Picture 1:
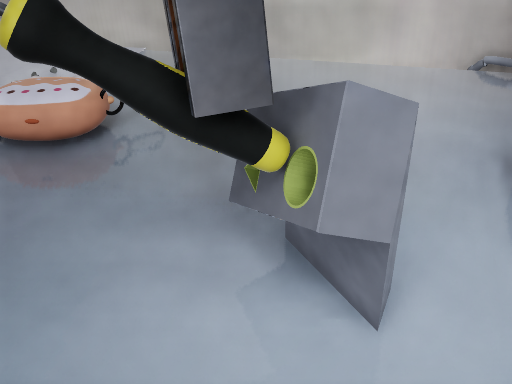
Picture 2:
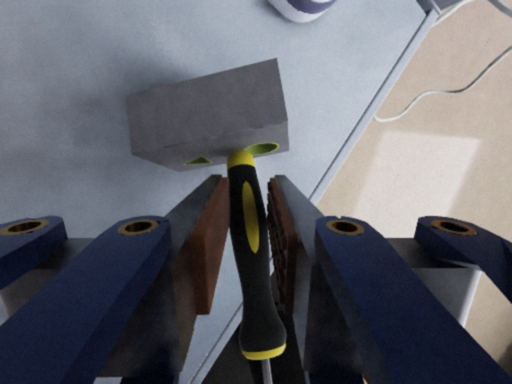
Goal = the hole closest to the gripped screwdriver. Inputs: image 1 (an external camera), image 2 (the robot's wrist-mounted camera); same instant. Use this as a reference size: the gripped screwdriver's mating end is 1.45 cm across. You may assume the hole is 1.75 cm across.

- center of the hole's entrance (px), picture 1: (299, 177)
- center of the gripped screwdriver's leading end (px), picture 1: (282, 157)
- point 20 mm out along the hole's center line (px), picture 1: (240, 165)
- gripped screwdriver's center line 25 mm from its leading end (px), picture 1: (216, 122)
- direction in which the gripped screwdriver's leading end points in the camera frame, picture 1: [0.81, 0.38, 0.45]
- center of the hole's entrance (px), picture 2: (260, 149)
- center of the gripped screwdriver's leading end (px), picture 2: (239, 153)
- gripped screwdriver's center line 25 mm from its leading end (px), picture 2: (245, 202)
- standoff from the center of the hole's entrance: 2 mm
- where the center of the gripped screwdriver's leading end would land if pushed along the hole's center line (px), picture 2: (238, 150)
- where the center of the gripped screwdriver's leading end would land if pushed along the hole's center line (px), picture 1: (287, 158)
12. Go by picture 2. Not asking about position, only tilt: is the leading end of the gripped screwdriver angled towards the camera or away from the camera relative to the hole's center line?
away
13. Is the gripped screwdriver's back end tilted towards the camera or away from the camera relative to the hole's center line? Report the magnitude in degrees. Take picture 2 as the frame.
14° towards
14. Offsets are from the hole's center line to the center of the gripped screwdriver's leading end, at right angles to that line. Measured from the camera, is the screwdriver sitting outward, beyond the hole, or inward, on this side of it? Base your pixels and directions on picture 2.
Inward
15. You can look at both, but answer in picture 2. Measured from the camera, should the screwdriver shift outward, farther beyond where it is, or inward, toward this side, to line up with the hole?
Outward
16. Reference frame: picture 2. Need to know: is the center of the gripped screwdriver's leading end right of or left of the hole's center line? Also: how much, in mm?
11 mm left
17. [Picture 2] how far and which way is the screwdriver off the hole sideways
11 mm left
